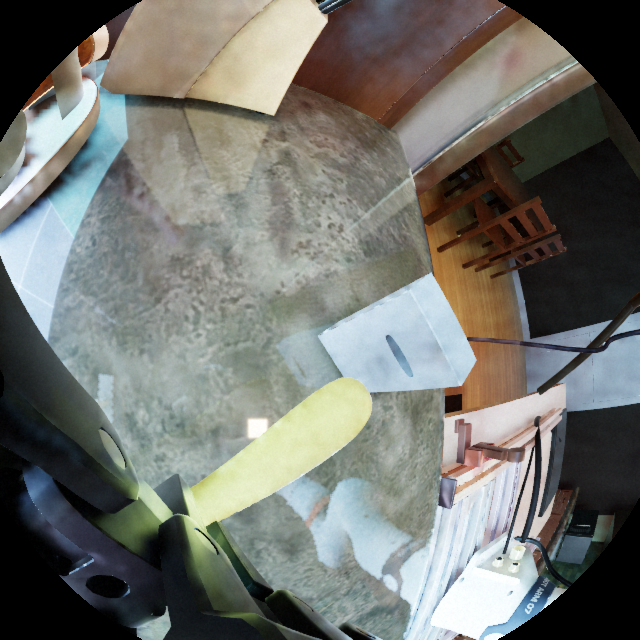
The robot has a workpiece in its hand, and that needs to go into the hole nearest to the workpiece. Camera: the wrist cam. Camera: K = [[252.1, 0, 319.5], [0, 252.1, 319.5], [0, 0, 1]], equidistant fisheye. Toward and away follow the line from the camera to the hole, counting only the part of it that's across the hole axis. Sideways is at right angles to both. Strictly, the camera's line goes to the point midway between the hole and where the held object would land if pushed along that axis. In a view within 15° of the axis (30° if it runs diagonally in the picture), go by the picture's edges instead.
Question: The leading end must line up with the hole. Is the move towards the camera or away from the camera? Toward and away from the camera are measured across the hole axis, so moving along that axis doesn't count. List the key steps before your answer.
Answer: Leading end at (366, 389), hole at (399, 356)
Gap along the axis ≈ 26.0 mm
Pushed straight in, it lands at (404, 352)
Its miss has a component of 6.6 px towards the camera
Scale that way ≈ 1.44 px/mm
Offset = 6.6 / 1.44 = 4.6 mm
So: away
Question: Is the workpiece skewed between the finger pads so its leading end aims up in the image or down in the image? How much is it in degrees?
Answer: down, 1°
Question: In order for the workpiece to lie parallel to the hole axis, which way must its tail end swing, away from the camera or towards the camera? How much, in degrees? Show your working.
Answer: If it were straight, the workpiece would be seen about 62° from end-on
It's seen about 59° from end-on
Its tail end leans 62 - 59 = 3° towards the camera, so its leading end points away from the camera
So: away, 3°
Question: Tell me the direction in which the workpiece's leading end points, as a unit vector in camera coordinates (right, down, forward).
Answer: [0.73, -0.44, 0.53]
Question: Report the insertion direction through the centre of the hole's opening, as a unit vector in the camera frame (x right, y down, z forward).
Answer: [0.73, -0.47, 0.49]
